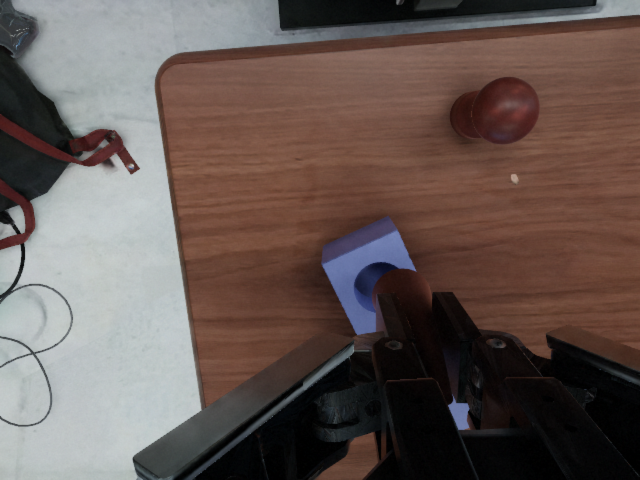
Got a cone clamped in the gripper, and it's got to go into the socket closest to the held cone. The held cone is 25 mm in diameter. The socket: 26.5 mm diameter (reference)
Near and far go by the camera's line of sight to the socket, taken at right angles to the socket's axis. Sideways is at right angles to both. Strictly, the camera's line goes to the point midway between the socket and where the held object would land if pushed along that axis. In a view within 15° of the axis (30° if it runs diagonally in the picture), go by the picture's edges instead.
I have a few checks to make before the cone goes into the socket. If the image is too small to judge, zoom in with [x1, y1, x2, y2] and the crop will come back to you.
[240, 170, 520, 450]
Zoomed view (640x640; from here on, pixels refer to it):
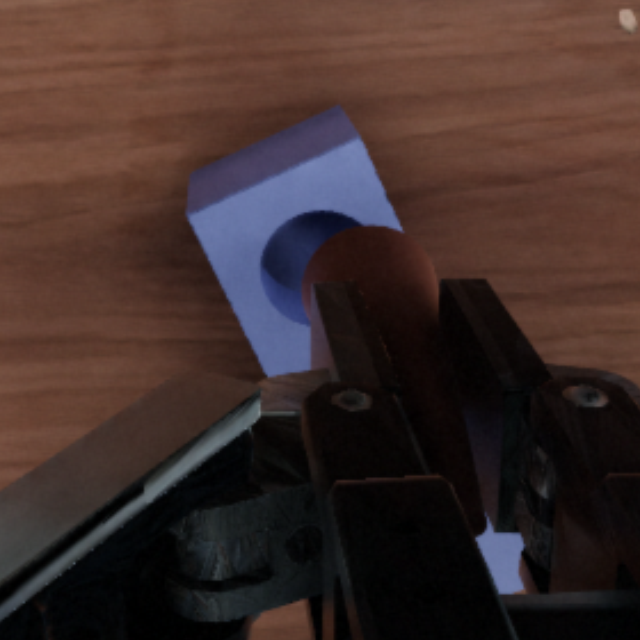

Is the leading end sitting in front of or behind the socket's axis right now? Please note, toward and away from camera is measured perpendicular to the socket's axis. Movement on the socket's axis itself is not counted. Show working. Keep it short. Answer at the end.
Leading end at (368, 289), socket at (321, 269)
Gap along the axis ≈ 32.0 mm
Pushed straight in, it lands at (347, 237)
Its miss has a component of 22.0 px toward the viewer
Scale that way ≈ 4.43 px/mm
Offset = 22.0 / 4.43 = 5.0 mm
=> In front

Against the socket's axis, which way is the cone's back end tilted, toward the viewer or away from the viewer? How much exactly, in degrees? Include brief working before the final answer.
Leading end at (368, 289)
50 mm back along its center line: (425, 419)
If it were straight, that would be at (420, 415)
The difference has a component of 6.3 px away from the viewer
At about 6.62 px/mm, that's 6.3 / 6.62 = 1.0 mm
Its back end leans asin(1.0 / 50) = 1° that way, so its leading end points toward the viewer
=> Away, 1°

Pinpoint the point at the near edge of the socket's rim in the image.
(301, 213)

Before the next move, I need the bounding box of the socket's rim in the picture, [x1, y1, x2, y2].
[260, 210, 382, 326]

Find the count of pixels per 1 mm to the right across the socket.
4.6
